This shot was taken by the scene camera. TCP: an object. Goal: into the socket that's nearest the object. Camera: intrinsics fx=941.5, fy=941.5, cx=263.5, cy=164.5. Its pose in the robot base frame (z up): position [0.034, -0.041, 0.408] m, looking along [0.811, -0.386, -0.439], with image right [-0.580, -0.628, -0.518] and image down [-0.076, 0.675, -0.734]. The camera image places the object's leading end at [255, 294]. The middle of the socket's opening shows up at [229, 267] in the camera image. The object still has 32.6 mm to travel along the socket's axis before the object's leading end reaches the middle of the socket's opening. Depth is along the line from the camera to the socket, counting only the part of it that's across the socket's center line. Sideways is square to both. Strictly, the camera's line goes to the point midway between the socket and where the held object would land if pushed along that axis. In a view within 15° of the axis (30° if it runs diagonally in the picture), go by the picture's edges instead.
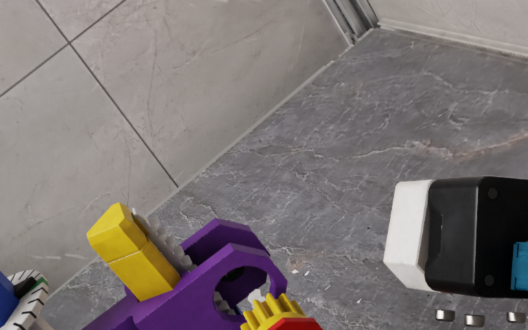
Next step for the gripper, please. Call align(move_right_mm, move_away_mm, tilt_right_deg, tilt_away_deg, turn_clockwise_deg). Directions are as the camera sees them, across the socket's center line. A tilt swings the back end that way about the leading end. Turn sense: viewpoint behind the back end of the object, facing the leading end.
align(-4.3, 0.8, -1, -1, 1)
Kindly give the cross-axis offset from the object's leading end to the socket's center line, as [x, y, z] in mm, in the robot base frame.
[1.8, 4.0, -0.2]
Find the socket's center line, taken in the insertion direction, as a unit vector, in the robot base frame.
[0.91, -0.41, 0.01]
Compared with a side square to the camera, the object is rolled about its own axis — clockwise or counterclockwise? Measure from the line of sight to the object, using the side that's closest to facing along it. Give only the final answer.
Counterclockwise
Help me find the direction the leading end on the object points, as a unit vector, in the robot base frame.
[0.92, -0.40, 0.03]
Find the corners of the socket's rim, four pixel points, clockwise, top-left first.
[218, 266], [231, 257], [240, 268], [227, 277]
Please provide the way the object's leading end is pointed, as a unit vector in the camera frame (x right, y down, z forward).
[-0.30, -0.36, 0.88]
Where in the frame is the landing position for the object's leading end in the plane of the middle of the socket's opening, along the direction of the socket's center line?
[236, 261]
